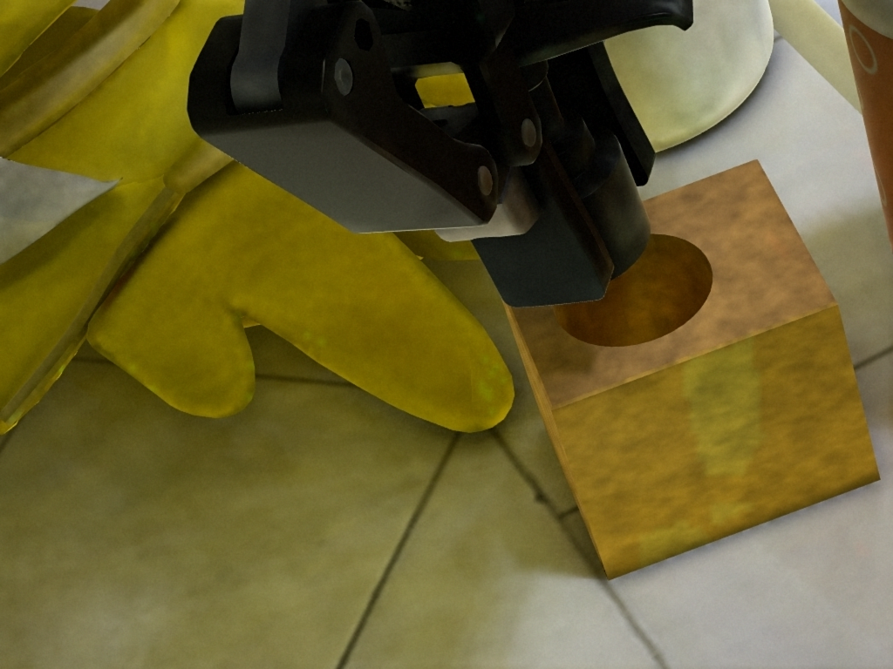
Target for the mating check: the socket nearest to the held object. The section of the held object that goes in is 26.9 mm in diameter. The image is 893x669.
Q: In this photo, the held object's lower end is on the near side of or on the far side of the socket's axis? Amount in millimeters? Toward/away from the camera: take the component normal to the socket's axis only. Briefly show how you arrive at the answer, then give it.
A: Bottom at (584, 244), socket at (632, 289)
Gap along the axis ≈ 16.2 mm
Pushed straight in, it lands at (603, 305)
Its miss has a component of 7.0 px to the near side
Scale that way ≈ 3.32 px/mm
Offset = 7.0 / 3.32 = 2.1 mm
So: near side, 2.1 mm
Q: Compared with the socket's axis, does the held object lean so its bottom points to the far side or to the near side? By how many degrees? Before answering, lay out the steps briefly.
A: Bottom at (584, 244)
10 mm back along its center line: (569, 207)
If it were straight, that would be at (572, 205)
The difference has a component of 0.7 px to the near side
At about 3.29 px/mm, that's 0.7 / 3.29 = 0.2 mm
Its top leans asin(0.2 / 10) = 1° that way, so its bottom points to the far side
So: far side, 1°
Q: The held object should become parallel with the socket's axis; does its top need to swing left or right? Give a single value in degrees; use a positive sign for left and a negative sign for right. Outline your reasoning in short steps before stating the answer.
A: Bottom at (584, 244)
10 mm back along its center line: (569, 207)
If it were straight, that would be at (572, 205)
The difference has a component of 3.6 px left
At about 5.26 px/mm, that's 3.6 / 5.26 = 0.7 mm
Its top leans asin(0.7 / 10) = 4° that way, so its bottom points right
So: -4
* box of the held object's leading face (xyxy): [519, 195, 651, 294]
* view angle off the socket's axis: 49°
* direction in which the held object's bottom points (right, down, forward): [0.32, 0.68, 0.66]
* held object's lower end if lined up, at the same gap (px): (613, 228)
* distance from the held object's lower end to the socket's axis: 6.6 mm
